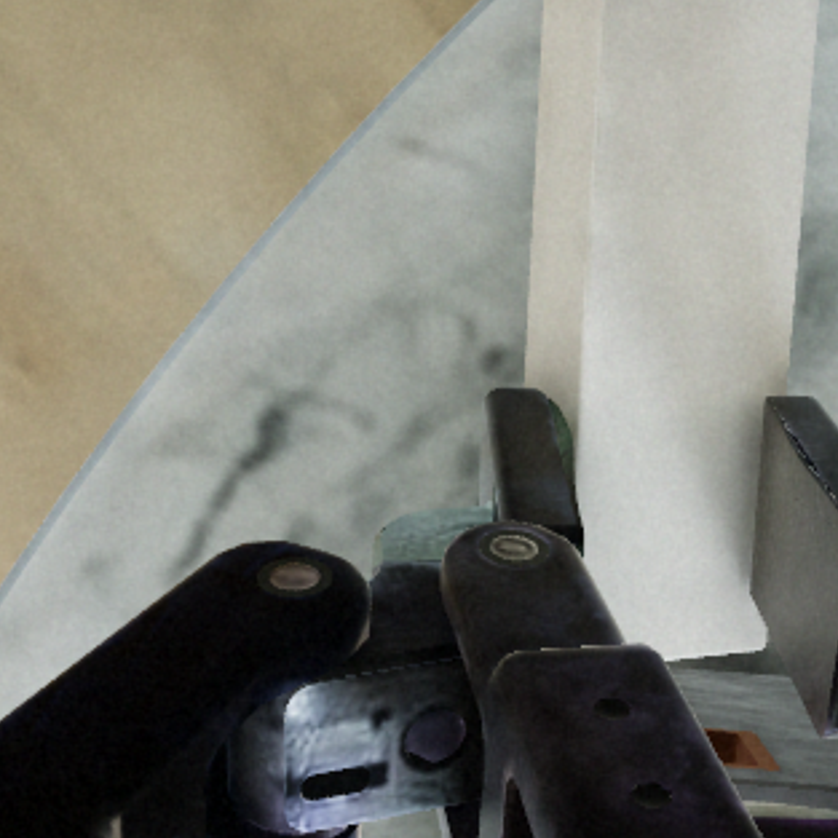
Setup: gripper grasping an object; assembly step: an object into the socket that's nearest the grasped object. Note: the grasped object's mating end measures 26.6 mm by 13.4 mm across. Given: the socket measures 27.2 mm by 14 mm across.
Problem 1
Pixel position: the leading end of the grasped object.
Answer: (638,644)
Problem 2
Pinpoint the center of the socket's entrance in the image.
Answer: (634,740)
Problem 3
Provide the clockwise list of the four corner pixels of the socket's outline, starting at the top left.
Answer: (519,715), (737,732), (759,766), (524,747)
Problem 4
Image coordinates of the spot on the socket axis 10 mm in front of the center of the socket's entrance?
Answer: (641,658)
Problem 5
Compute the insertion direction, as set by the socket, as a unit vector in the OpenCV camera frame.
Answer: [-0.07, 0.99, 0.07]
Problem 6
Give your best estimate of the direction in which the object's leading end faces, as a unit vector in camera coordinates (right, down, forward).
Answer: [-0.04, 0.98, 0.17]
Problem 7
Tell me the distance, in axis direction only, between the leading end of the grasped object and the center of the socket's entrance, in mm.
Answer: 13
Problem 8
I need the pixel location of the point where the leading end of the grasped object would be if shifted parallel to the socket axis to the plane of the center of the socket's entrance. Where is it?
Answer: (628,755)
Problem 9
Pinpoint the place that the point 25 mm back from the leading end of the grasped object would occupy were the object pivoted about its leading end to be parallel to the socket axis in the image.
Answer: (655,428)
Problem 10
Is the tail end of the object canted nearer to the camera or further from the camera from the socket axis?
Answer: nearer
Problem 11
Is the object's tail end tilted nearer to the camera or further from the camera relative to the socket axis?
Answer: nearer
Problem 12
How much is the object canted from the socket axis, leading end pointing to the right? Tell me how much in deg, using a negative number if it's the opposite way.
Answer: 1
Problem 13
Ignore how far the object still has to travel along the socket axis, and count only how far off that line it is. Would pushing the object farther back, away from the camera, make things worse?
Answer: No
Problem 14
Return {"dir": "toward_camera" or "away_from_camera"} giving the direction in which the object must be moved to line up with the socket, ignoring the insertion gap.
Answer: {"dir": "away_from_camera"}
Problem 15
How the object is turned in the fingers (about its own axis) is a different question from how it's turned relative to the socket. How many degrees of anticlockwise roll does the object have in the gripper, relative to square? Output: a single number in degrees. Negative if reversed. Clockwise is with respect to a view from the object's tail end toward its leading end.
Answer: 21
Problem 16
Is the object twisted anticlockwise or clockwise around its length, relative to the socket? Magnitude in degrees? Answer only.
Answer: 25 degrees anticlockwise
